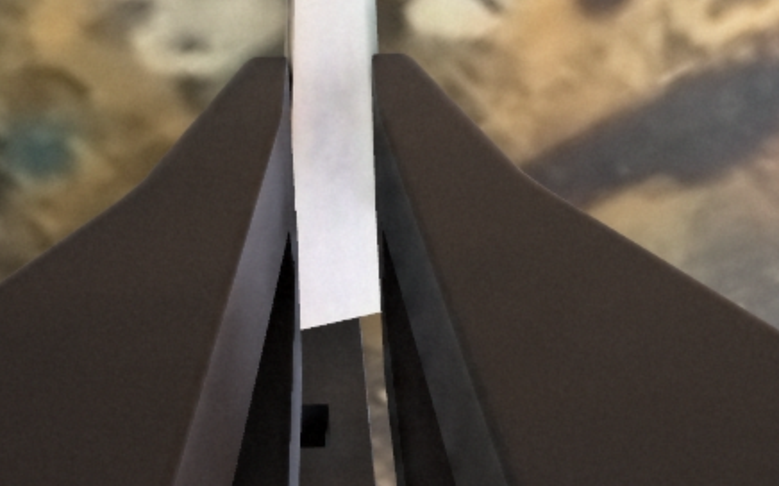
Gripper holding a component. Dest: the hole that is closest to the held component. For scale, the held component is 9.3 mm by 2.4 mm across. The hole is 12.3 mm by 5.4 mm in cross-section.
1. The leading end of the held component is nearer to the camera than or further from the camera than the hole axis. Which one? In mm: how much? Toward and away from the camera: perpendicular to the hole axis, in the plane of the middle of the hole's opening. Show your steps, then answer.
Leading end at x=336, y=315, hole at x=263, y=426
Gap along the axis ≈ 15.1 mm
Pushed straight in, it lands at x=326, y=431
Its miss has a component of 2.3 px nearer to the camera
Scale that way ≈ 8.04 px/mm
Offset = 2.3 / 8.04 = 0.3 mm
Final answer: 0.3 mm nearer
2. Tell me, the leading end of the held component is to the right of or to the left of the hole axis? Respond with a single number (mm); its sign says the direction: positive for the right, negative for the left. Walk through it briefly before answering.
Leading end at x=336, y=315, hole at x=263, y=426
Gap along the axis ≈ 15.1 mm
Pushed straight in, it lands at x=326, y=431
Its miss has a component of 63.1 px to the right
Scale that way ≈ 10.8 px/mm
Offset = 63.1 / 10.8 = 5.8 mm
Final answer: 5.8
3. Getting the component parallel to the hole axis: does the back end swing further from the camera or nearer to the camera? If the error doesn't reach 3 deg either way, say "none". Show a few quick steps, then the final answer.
Leading end at x=336, y=315
20 mm back along its center line: x=331, y=102
If it were straight, that would be at x=351, y=132
The difference has a component of 33.6 px further from the camera
At about 7.59 px/mm, that's 33.6 / 7.59 = 4.4 mm
Its back end leans asin(4.4 / 20) = 13° that way, so its leading end points nearer to the camera
Final answer: Nearer
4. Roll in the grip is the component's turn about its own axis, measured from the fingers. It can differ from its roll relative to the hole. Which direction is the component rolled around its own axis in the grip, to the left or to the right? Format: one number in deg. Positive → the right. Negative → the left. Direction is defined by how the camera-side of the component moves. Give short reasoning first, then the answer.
Across its leading end, its midline runs from x=284, y=325 to x=386, y=306
Square in the fingers, that would run from x=282, y=317 to x=389, y=314
So it's rolled about 17° to the right
Final answer: 17
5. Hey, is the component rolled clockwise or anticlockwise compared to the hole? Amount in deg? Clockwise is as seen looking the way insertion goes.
15 deg anticlockwise
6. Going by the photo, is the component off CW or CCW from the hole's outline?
It's off 15° CCW.
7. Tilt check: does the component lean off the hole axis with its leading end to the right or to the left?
Right
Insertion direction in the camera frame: [-0.12, 0.73, 0.67]
